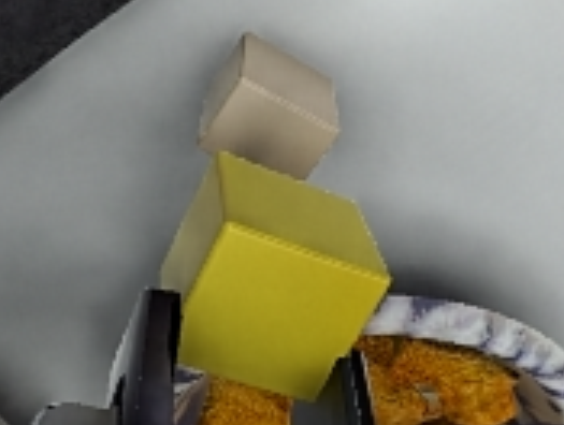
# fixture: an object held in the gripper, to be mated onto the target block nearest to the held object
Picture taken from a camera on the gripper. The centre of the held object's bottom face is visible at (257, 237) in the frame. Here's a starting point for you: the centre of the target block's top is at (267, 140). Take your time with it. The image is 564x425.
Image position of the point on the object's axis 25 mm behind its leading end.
(267, 310)
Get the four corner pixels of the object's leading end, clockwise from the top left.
(216, 146), (358, 201), (294, 315), (159, 269)
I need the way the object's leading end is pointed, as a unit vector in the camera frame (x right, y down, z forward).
[-0.14, -0.26, 0.95]
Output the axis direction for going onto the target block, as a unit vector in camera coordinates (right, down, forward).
[-0.02, -0.38, 0.93]
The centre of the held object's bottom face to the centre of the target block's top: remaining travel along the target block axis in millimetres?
34.6 mm
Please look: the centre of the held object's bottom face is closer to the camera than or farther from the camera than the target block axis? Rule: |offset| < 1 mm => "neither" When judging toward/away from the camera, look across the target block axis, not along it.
Farther
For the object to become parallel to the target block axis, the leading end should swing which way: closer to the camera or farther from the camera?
Closer
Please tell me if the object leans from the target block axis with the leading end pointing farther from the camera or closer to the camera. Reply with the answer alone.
Farther
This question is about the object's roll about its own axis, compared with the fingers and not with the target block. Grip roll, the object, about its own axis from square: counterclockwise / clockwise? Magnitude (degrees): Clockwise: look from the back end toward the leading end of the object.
Clockwise, 4°
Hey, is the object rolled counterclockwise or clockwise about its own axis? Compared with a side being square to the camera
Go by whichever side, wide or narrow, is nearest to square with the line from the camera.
Clockwise
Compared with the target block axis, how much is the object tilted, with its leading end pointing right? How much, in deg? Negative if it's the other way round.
-6
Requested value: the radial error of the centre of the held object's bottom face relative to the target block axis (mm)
2.2 mm
